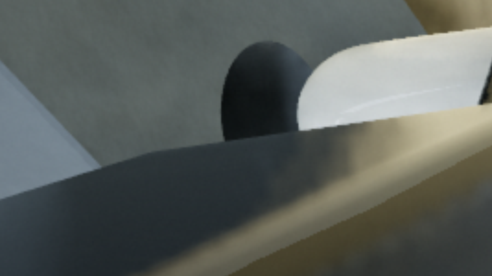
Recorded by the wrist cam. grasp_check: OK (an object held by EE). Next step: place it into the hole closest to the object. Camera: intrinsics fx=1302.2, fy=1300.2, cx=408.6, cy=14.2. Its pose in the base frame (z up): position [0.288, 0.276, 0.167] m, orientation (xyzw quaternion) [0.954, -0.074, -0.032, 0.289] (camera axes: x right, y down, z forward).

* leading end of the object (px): (306, 122)
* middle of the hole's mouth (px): (279, 124)
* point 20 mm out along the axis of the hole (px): (431, 100)
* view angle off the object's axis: 58°
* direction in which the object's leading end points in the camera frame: [-0.88, 0.17, 0.45]
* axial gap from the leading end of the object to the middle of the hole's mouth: 9 mm
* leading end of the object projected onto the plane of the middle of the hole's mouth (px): (240, 133)
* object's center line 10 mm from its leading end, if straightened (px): (386, 109)
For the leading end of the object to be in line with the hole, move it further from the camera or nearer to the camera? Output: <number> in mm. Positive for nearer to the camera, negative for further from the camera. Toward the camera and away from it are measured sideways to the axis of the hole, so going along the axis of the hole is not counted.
-6
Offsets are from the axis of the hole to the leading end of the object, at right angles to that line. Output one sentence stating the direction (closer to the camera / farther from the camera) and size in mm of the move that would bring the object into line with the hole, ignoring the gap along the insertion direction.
Move it 6 mm farther from the camera.
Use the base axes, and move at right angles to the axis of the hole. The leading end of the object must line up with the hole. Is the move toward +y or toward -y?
-y
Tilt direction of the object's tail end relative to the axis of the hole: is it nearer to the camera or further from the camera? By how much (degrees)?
further, 7°
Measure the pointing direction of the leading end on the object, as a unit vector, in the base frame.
[-0.93, -0.24, -0.26]
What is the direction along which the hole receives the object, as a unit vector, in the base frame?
[-0.89, -0.31, -0.35]
